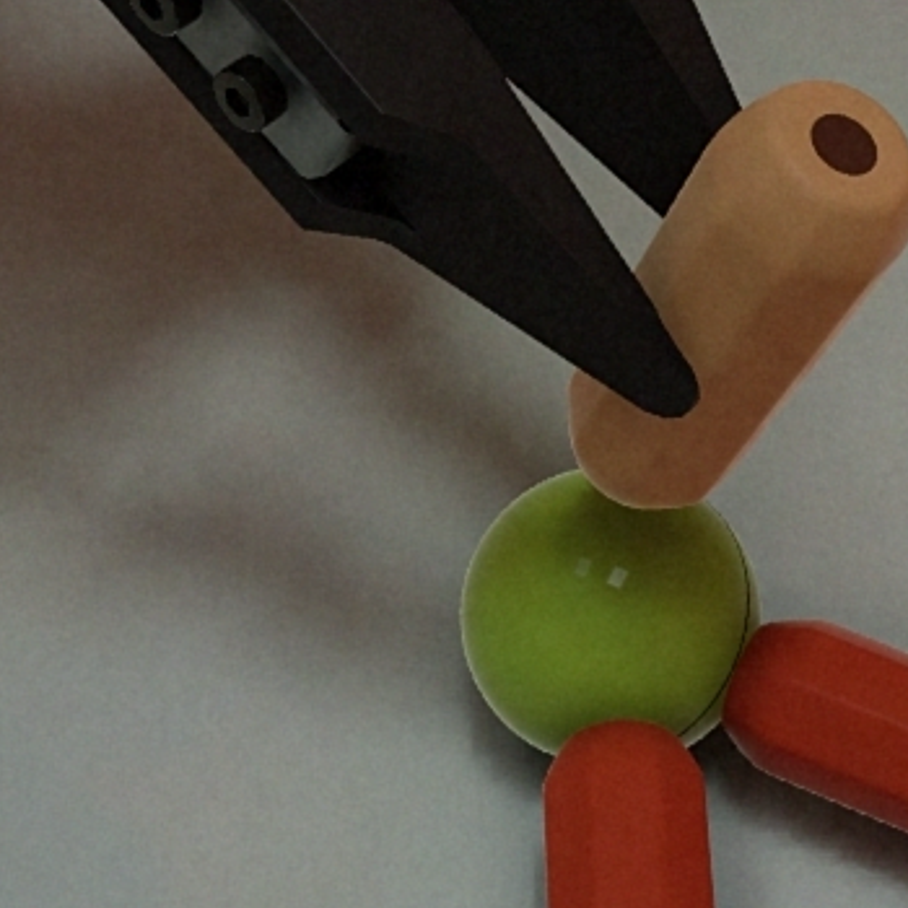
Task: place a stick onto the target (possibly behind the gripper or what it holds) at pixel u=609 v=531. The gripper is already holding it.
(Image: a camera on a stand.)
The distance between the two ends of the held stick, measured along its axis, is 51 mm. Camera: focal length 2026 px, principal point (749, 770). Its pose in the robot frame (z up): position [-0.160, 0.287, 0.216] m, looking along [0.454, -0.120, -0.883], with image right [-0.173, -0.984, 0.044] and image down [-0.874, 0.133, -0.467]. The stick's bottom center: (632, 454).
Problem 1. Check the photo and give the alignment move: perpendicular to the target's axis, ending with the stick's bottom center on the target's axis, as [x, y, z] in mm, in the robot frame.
[0.3, 2.6, 0.0]
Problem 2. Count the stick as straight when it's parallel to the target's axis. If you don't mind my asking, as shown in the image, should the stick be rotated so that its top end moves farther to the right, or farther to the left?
Its top end should move 20° farther to the left.
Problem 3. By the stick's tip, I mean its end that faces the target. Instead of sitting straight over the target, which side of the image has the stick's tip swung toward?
Left
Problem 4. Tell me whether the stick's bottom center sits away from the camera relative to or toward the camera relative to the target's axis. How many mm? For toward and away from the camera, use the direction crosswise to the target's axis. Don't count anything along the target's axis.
0 mm
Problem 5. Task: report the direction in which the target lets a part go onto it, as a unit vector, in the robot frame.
[0.00, 0.00, -1.00]
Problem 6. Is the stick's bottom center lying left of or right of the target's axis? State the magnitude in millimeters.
right, 3 mm
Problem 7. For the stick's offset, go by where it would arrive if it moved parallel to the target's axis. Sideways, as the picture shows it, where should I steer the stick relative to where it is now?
Further left
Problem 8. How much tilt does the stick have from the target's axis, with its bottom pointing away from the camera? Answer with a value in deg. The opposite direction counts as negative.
5
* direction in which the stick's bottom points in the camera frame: [-0.39, 0.37, 0.85]
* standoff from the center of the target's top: 14 mm
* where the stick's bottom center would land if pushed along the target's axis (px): (633, 531)
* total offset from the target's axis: 3 mm
